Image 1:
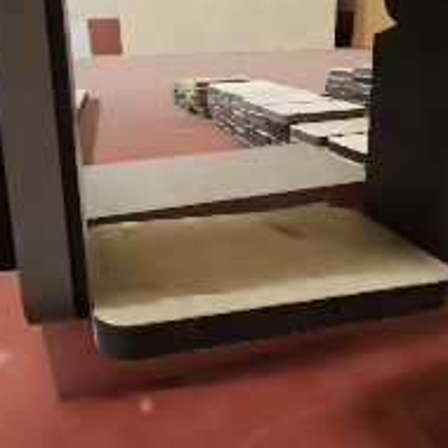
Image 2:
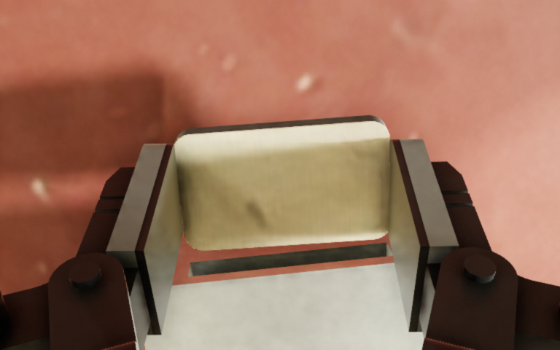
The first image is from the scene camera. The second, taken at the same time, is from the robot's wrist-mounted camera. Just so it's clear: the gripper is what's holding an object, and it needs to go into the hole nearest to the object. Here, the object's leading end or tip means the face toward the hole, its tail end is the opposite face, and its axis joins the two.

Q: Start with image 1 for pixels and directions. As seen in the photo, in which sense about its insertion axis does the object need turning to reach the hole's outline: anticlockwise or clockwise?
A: anticlockwise
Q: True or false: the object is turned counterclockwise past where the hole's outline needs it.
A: False
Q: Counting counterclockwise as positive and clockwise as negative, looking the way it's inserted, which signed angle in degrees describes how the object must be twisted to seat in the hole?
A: 4°
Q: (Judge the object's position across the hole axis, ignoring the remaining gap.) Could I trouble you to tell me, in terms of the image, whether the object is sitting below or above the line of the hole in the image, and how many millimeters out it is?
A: Above, 4.7 mm
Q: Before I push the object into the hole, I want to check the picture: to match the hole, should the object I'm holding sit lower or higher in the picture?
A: lower
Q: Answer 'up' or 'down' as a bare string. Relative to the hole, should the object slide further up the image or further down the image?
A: down
